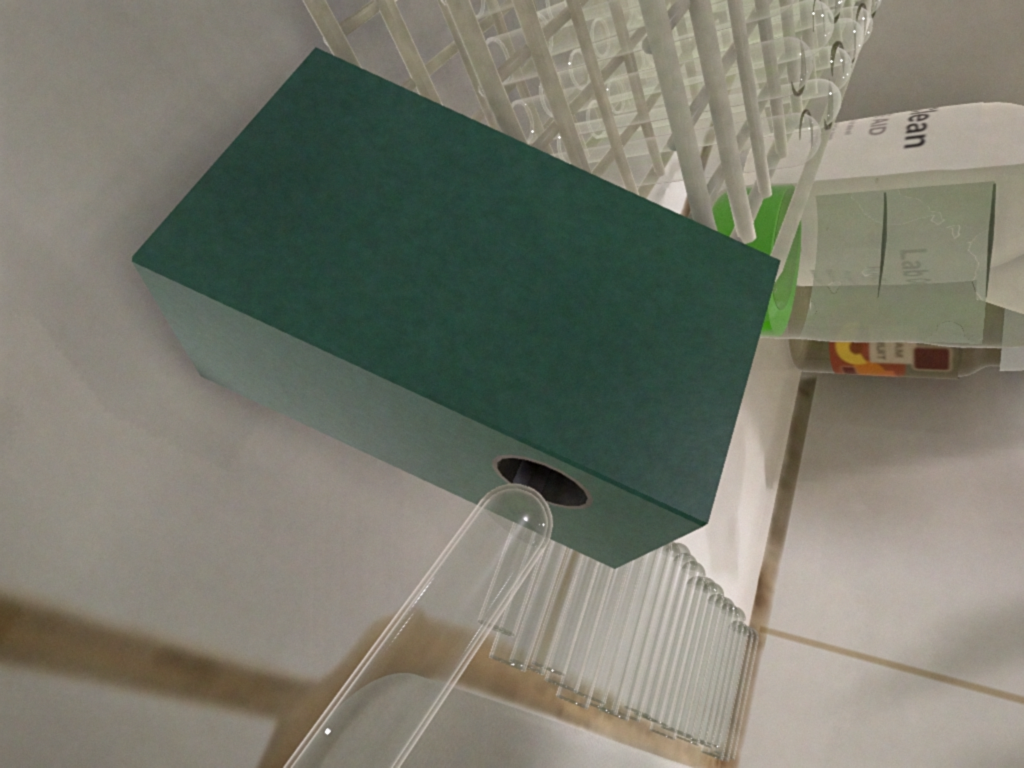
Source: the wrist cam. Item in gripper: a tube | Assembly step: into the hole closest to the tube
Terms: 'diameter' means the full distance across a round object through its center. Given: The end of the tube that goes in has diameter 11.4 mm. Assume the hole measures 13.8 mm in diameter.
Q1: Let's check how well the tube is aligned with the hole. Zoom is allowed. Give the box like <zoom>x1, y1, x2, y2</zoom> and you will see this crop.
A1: <zoom>300, 278, 790, 768</zoom>
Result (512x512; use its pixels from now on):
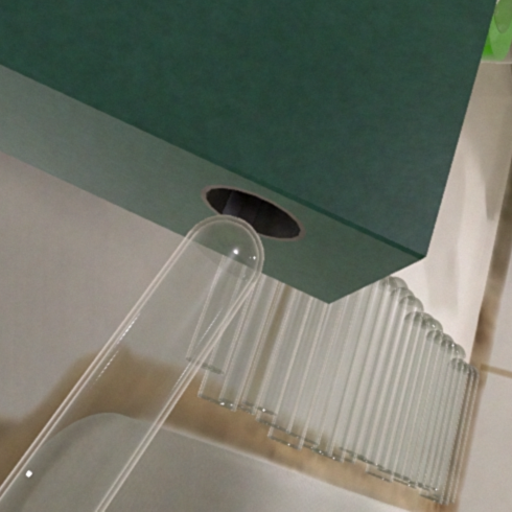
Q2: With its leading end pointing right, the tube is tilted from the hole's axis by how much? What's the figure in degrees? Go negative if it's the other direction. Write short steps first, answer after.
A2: Leading end at x=245, y=224
30 mm back along its center line: x=110, y=416
If it were straight, that would be at x=154, y=443
The difference has a component of 51.3 px left
At about 8.23 px/mm, that's 51.3 / 8.23 = 6.2 mm
Its rear end leans asin(6.2 / 30) = 12° that way, so its leading end points right
Answer: 12
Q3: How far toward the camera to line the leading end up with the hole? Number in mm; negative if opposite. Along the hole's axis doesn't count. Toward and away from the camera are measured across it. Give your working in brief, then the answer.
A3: Leading end at x=245, y=224, hole at x=252, y=214
Gap along the axis ≈ 0.5 mm
Pushed straight in, it lands at x=246, y=221
Its miss has a component of 8.4 px away from the camera
Scale that way ≈ 2.38 px/mm
Offset = 8.4 / 2.38 = 3.5 mm
Answer: 3.5
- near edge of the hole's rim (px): x=259, y=197
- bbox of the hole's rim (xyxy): [206, 188, 300, 238]
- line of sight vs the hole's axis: 71°
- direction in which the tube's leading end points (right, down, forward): [0.57, -0.72, 0.41]
